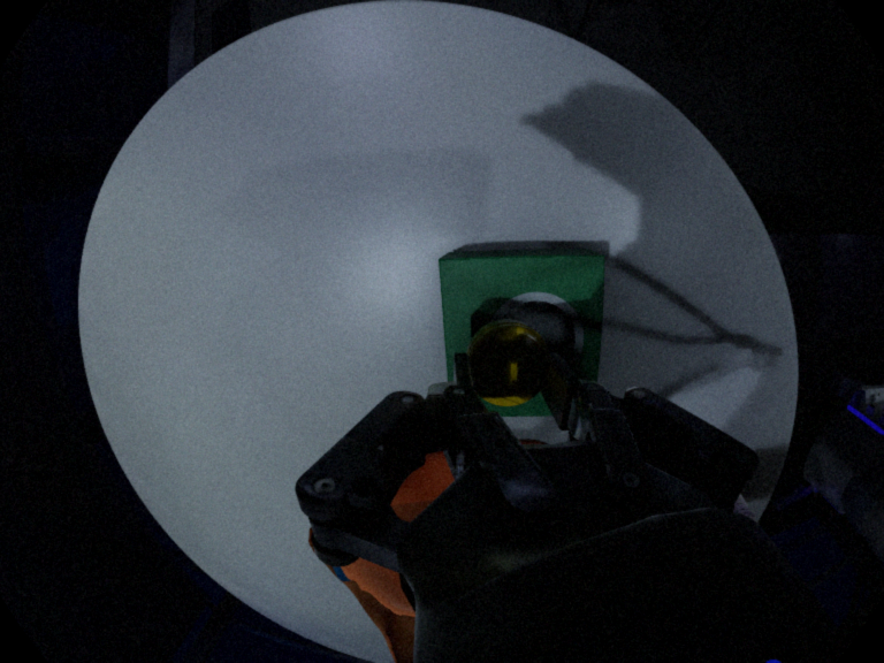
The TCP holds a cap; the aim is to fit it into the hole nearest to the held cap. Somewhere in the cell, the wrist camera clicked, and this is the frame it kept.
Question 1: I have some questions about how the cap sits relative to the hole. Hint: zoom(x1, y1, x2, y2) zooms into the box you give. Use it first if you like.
zoom(400, 230, 620, 450)
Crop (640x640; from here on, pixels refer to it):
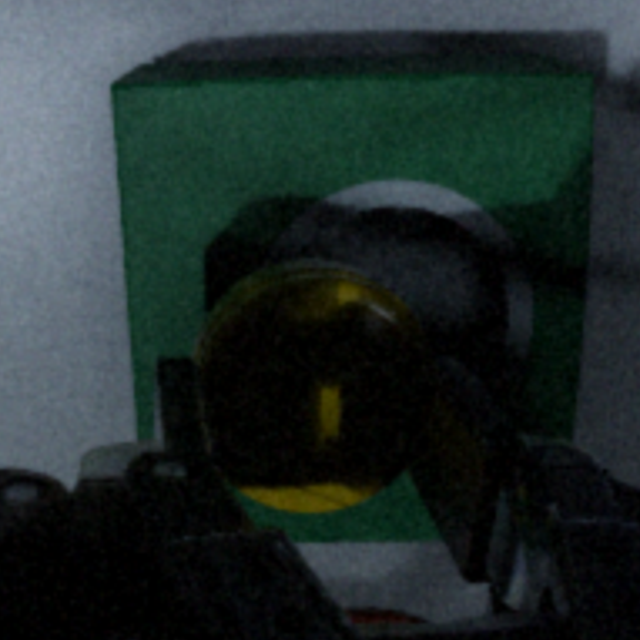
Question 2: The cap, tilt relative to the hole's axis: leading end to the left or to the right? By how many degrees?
left, 9°
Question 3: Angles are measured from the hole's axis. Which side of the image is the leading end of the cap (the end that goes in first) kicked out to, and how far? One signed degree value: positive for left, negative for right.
9°
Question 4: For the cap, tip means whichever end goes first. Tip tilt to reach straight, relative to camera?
4° toward the camera.
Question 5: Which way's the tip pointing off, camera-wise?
Away from the camera.
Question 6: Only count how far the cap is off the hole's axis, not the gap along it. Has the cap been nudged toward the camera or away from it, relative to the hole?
Away from it
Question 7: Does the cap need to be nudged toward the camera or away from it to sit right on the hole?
Toward it
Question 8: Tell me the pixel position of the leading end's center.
(305, 373)
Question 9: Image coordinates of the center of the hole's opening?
(393, 321)
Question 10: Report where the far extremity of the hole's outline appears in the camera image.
(402, 427)
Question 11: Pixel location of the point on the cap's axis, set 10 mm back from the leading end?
(314, 392)
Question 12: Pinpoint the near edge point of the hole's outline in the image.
(382, 206)
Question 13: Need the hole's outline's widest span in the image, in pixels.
233 px
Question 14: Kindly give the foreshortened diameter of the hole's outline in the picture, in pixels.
219 px
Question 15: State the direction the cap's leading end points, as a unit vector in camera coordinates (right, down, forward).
[0.03, -0.23, 0.97]
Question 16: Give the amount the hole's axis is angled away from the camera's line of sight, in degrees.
21°
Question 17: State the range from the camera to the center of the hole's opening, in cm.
18.3 cm
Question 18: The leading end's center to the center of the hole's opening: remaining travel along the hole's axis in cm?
0.77 cm
